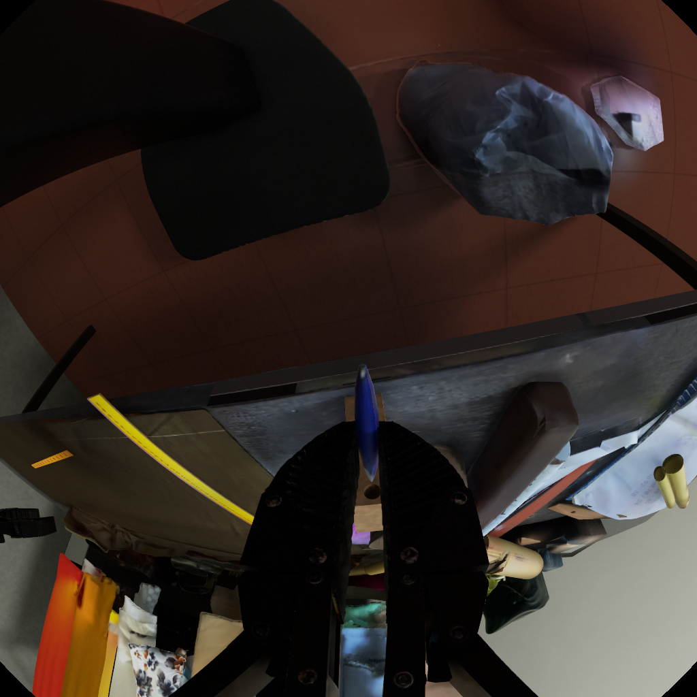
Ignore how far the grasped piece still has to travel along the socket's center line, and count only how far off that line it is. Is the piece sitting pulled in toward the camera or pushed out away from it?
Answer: Pulled in toward the camera, 4 mm.

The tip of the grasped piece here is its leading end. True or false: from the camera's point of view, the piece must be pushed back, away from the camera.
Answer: True
